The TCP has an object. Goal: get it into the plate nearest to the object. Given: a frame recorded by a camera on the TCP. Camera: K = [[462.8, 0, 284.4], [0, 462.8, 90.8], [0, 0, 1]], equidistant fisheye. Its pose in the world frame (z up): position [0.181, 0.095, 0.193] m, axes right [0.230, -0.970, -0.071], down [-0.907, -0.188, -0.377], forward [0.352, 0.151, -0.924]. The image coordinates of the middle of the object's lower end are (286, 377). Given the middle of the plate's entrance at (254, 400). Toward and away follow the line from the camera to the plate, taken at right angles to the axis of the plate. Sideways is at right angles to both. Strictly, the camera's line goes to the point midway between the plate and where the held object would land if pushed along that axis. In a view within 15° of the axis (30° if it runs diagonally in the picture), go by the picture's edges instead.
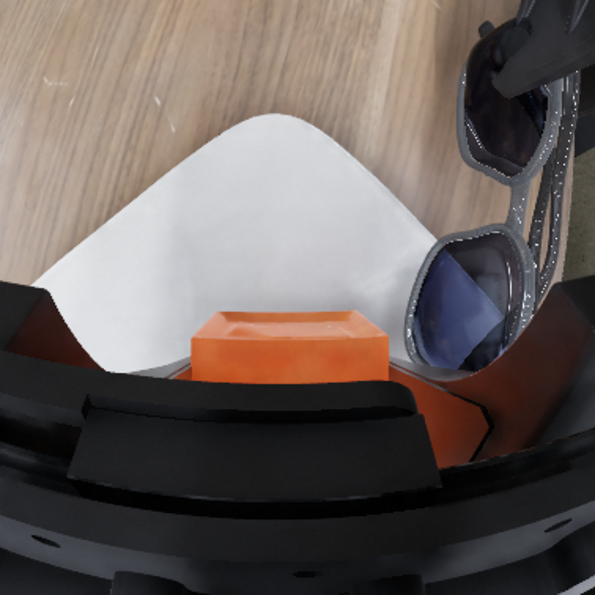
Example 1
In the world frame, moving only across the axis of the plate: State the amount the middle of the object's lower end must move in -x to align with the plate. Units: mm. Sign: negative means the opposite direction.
19
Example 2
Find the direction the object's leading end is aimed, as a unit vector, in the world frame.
[0.04, 0.10, -0.99]
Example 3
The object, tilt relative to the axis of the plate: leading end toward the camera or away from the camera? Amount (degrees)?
toward, 1.3°
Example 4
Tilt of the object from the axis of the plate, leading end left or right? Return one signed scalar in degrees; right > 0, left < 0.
-5.8
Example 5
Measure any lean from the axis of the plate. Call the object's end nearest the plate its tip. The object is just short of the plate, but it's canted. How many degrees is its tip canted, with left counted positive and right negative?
+5.8°
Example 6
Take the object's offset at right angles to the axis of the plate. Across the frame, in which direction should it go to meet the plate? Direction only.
left
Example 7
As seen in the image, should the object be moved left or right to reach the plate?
Left
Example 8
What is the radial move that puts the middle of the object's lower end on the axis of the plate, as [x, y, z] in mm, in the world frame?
[-19.1, 11.3, 0.0]
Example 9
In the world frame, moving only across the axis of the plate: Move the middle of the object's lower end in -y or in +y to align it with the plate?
+y
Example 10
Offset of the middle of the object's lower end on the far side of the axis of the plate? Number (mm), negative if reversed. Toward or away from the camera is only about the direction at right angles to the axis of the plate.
-21
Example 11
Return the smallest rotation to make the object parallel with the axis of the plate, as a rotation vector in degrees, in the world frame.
[-6, 2, 0]
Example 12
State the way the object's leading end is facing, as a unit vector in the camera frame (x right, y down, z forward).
[-0.02, 0.32, 0.95]
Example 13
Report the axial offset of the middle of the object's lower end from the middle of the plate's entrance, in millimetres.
21 mm
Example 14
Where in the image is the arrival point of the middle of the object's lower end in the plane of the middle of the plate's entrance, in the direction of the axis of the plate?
(290, 367)
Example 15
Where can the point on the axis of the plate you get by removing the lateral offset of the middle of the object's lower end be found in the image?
(246, 414)
